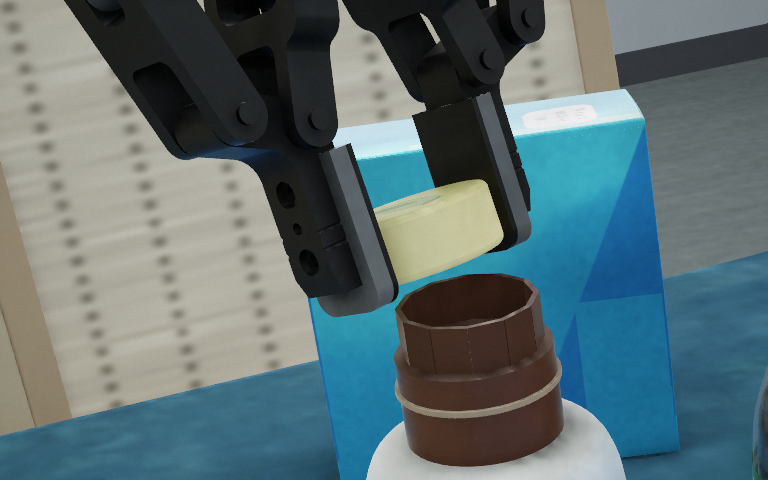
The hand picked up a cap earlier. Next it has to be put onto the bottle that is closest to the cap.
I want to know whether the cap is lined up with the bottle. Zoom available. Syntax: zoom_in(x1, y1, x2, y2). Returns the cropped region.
zoom_in(170, 70, 580, 480)
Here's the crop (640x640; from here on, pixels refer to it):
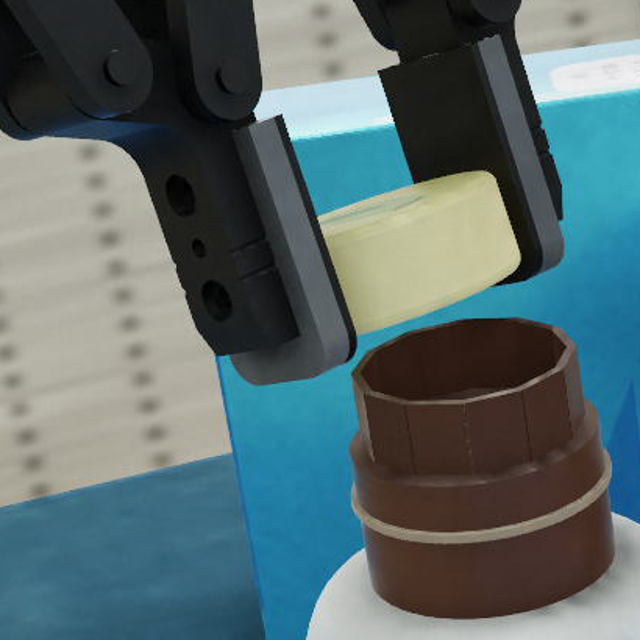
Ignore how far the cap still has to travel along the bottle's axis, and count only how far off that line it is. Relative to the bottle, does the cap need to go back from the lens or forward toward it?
Forward toward the lens, 7.0 mm.
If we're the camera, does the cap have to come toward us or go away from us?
toward us
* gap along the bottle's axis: 7.5 mm
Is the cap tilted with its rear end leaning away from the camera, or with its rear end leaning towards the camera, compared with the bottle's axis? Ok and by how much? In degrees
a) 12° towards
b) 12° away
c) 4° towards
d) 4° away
b
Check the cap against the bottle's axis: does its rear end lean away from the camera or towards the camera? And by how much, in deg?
12° away
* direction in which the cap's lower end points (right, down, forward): [0.32, 0.94, 0.11]
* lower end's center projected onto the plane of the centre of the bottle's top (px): [406, 350]
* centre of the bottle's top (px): [463, 359]
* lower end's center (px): [399, 305]
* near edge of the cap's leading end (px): [396, 325]
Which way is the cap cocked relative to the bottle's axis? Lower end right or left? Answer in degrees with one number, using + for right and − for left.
10
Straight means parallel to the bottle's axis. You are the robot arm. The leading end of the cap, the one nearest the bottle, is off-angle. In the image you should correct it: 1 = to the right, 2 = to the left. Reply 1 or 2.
2
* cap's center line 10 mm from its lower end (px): [378, 243]
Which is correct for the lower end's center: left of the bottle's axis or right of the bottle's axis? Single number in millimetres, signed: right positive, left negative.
-8.3
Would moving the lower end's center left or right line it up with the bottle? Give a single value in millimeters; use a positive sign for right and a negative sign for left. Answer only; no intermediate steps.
8.3
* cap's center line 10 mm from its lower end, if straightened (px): [389, 243]
